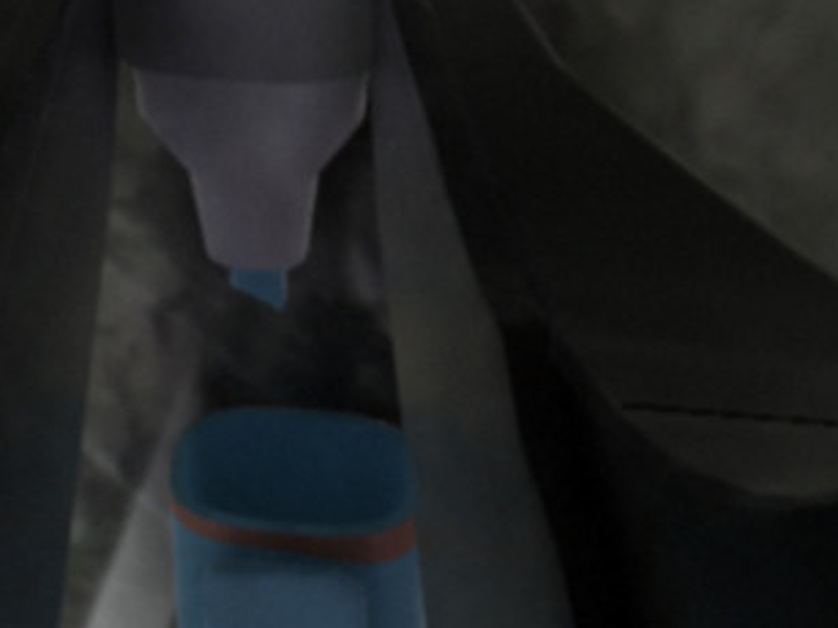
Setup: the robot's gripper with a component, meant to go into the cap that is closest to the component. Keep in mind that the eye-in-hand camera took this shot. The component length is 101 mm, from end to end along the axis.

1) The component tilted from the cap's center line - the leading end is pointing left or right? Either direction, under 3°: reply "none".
none

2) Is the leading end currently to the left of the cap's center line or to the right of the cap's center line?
left

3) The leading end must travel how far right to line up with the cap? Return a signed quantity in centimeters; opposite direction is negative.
0.19

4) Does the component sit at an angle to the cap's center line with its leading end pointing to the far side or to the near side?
far side

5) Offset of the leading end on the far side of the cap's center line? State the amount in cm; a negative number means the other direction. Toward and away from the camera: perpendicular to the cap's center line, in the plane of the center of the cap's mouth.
-0.31

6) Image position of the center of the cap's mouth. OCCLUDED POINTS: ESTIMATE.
(297, 468)

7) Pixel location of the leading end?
(269, 302)

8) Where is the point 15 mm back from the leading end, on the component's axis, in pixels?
(265, 159)

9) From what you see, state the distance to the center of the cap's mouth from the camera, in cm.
18.6 cm

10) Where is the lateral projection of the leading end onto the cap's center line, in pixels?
(291, 278)
